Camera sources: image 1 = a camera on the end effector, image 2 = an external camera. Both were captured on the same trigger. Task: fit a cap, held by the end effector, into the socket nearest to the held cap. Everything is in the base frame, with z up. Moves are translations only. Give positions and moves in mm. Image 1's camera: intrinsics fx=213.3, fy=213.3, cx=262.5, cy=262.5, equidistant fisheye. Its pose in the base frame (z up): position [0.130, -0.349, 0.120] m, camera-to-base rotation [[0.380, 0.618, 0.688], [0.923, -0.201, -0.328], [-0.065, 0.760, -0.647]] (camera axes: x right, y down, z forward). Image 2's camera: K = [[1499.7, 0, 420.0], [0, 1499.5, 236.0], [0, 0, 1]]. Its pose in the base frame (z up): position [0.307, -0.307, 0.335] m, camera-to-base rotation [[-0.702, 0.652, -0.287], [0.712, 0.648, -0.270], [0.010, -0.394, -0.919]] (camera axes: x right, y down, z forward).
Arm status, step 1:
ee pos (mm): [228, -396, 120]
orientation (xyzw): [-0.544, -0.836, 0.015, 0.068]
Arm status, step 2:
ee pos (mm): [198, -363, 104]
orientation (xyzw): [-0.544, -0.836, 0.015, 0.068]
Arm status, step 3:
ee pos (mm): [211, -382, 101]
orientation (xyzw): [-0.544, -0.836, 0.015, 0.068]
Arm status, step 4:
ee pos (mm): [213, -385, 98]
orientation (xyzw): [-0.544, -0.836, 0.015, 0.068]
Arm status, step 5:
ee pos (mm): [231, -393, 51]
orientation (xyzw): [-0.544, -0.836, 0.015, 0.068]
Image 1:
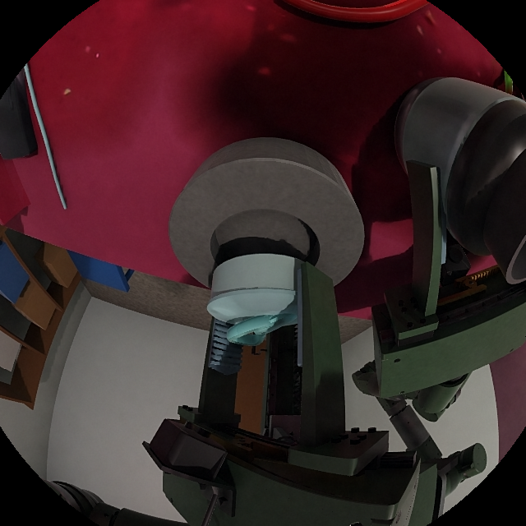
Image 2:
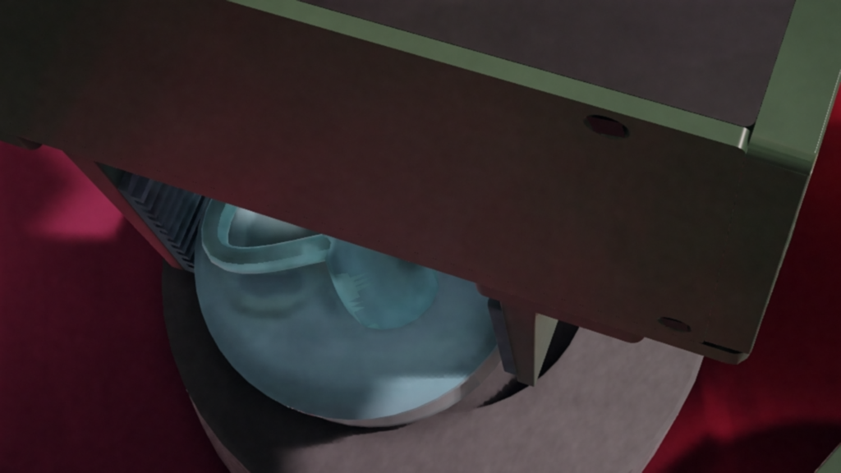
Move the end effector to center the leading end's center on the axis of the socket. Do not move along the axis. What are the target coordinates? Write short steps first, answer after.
Now at [231, -393, 51]
Move by [-13, 5, 0]
x: 231 - 13 = 218
y: -393 + 5 = -388
z: 51 + 0 = 51
=> [218, -388, 51]

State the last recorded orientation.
[-0.544, -0.836, 0.015, 0.068]

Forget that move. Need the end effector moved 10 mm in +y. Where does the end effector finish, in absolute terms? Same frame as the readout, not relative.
[231, -383, 51]

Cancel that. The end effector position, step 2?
[198, -363, 104]
